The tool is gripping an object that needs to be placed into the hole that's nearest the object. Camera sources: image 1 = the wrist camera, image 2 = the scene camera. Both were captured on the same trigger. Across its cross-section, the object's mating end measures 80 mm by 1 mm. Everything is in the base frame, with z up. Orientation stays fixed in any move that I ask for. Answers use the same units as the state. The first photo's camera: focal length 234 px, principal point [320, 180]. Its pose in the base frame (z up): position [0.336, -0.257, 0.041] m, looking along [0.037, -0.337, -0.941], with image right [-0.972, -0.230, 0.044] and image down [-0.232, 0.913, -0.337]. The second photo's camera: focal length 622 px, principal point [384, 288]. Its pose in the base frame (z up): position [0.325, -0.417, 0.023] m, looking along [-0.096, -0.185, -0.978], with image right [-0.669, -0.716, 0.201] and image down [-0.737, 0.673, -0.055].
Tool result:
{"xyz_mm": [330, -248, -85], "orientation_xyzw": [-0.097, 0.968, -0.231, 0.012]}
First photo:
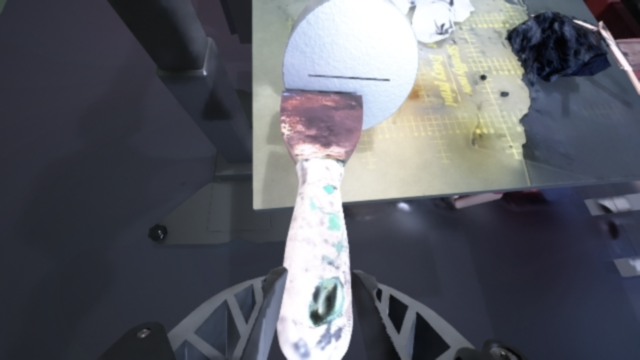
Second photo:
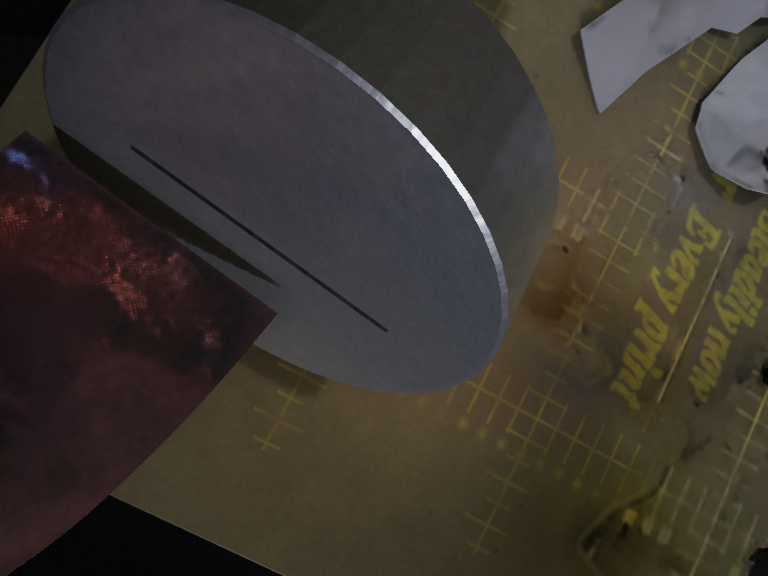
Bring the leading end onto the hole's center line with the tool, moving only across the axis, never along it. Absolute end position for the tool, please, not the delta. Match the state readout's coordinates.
[306, -258, -73]
